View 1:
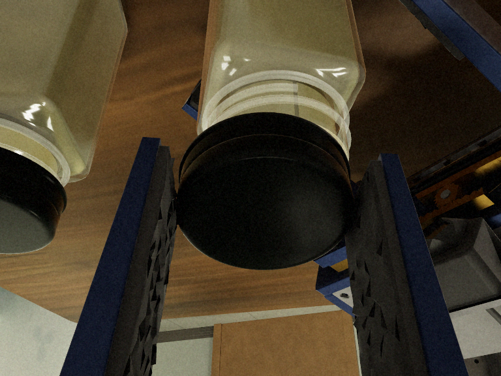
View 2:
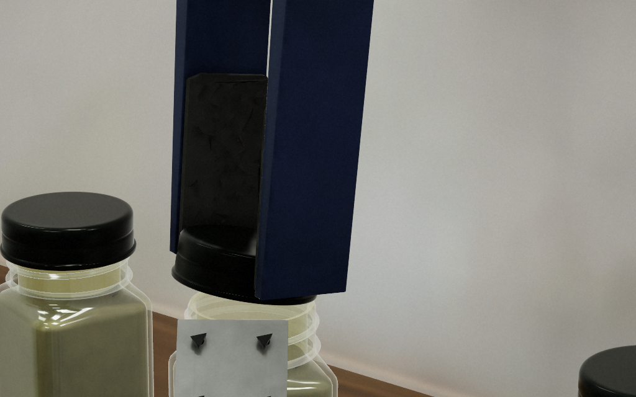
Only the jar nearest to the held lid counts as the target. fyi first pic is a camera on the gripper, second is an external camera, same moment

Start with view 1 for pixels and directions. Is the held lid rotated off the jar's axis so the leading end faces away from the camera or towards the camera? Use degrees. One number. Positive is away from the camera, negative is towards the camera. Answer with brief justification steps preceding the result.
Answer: Leading end at (264, 181)
10 mm back along its center line: (264, 212)
If it were straight, that would be at (264, 217)
The difference has a component of 4.5 px towards the camera
At about 2.21 px/mm, that's 4.5 / 2.21 = 2.0 mm
Its tail end leans asin(2.0 / 10) = 12° that way, so its leading end points away from the camera
Answer: 12

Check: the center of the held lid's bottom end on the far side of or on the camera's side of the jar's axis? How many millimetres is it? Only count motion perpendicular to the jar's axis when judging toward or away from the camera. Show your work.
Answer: View 1: leading end at (264, 181), jar at (276, 166)
View 2: leading end at (243, 285), jar at (251, 302)
Let g be the gap along the axis, d the offset away from view 1's camera, and s the offset to the right in view 1
s ≈ -3.2 mm
In view 1 it looks 3.6 mm out along the axis: 0.8 g + 0.6 d + 0.01 s = 3.6
In view 2 it looks 4.8 mm out along the axis: 0.94 g - 0.2 d - 0.28 s = 4.8
Solving: g = 4.2 mm, d = 0.4 mm
Answer: 0.4 mm to the far side
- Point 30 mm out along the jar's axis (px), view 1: (280, 281)
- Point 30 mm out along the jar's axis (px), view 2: (250, 199)
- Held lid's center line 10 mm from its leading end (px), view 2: (249, 250)
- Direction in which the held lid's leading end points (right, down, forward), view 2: [-0.17, 0.97, 0.18]
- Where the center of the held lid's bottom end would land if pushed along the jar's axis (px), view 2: (244, 299)
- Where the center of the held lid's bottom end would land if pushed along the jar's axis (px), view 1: (263, 167)

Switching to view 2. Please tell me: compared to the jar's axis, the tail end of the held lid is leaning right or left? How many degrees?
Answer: 10 degrees right

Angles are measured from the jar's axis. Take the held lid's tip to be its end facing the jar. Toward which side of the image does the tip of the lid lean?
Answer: Left

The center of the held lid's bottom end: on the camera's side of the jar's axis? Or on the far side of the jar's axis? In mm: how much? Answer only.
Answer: 2.4 mm to the far side

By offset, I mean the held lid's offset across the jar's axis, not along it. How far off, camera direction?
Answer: 2.4 mm too far from the camera.
